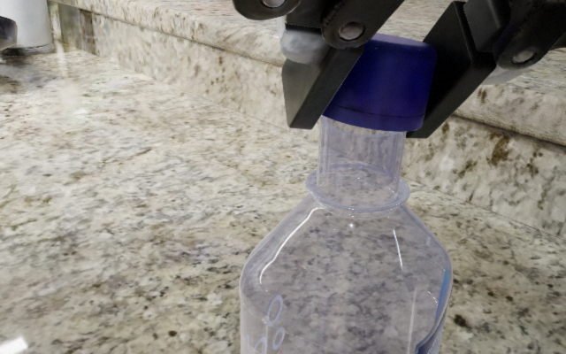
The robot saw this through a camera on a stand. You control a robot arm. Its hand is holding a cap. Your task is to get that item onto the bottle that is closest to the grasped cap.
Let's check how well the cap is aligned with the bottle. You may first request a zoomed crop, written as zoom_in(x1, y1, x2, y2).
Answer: zoom_in(270, 0, 440, 170)
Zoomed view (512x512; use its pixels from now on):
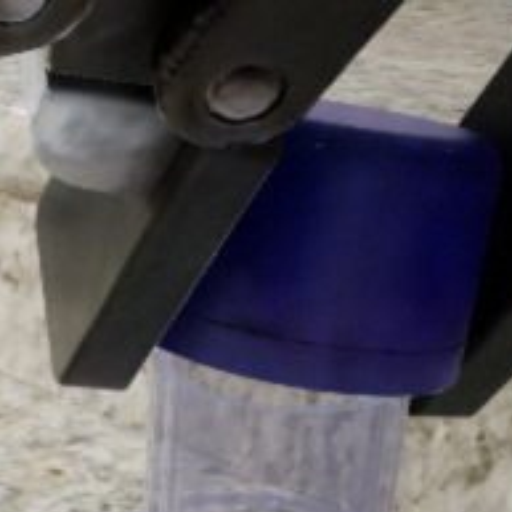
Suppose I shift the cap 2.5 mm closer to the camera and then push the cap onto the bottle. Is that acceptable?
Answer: Not yet. That move goes the wrong way. Tilt the cap's tail end 6° left and 5° closer to the camera, pivoting on its bottom. Shift the cap 2.5 mm farther from the camera. Then push it straight on.
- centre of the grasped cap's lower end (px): [291, 347]
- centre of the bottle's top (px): [280, 366]
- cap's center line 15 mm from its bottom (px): [323, 189]
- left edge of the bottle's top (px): [150, 355]
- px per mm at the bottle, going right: 10.3
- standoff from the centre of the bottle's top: 2.8 mm
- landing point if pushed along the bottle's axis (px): [288, 375]
